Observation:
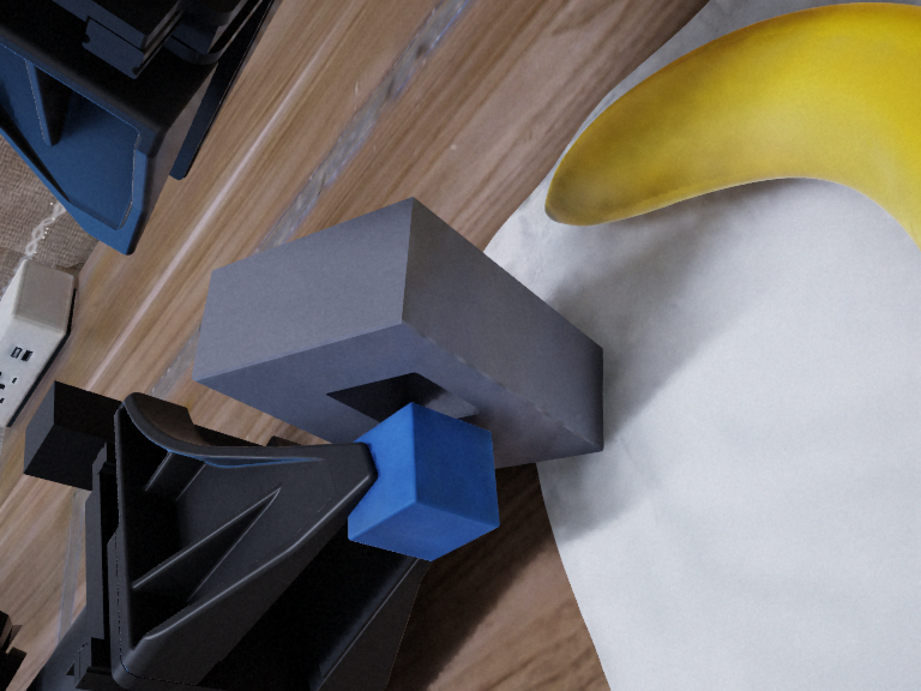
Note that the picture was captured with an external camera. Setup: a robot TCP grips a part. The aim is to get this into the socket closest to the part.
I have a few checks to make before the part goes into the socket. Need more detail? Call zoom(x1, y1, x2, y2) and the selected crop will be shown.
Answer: zoom(300, 350, 600, 650)
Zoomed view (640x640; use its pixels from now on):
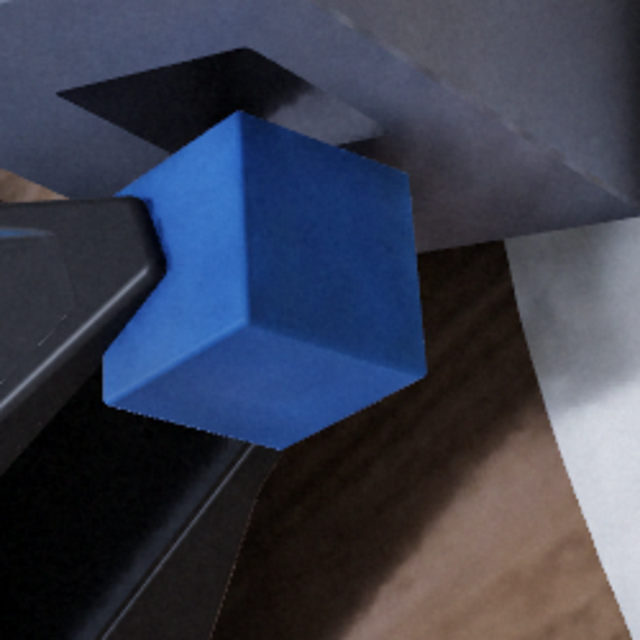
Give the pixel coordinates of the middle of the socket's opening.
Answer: (225, 113)
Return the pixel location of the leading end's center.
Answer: (256, 185)
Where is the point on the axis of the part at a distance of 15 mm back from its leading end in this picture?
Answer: (261, 303)
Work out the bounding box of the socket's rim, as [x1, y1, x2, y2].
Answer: [52, 46, 395, 171]
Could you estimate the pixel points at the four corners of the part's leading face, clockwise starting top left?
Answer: (102, 200), (237, 106), (411, 171), (272, 255)
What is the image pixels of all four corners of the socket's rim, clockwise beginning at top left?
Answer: (52, 93), (247, 46), (395, 133), (207, 171)
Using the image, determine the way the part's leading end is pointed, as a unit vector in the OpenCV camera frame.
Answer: [-0.06, -0.83, 0.56]
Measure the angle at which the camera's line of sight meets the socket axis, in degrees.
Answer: 68
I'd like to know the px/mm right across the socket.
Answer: 8.8
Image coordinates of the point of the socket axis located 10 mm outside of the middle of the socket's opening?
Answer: (218, 196)
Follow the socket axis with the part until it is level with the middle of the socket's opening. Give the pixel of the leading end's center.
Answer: (259, 142)
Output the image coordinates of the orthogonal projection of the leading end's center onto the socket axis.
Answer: (221, 158)
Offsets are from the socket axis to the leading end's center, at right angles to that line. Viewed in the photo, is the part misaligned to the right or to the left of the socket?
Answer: Right
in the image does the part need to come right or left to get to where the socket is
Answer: left
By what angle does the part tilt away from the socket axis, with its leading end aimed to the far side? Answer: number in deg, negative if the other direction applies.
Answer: +9
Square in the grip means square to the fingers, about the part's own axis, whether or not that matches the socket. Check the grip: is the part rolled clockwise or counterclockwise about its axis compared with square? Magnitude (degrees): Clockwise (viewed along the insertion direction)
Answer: 0 degrees
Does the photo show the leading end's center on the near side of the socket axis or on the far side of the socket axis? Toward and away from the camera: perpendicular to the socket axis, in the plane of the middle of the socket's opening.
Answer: far side
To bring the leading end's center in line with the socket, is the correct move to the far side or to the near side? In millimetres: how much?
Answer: 8 mm to the near side
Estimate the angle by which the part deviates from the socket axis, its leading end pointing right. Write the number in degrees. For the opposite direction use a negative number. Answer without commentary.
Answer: -6
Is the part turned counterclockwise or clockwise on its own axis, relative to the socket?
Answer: counterclockwise
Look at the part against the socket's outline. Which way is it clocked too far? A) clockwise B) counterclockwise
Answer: B
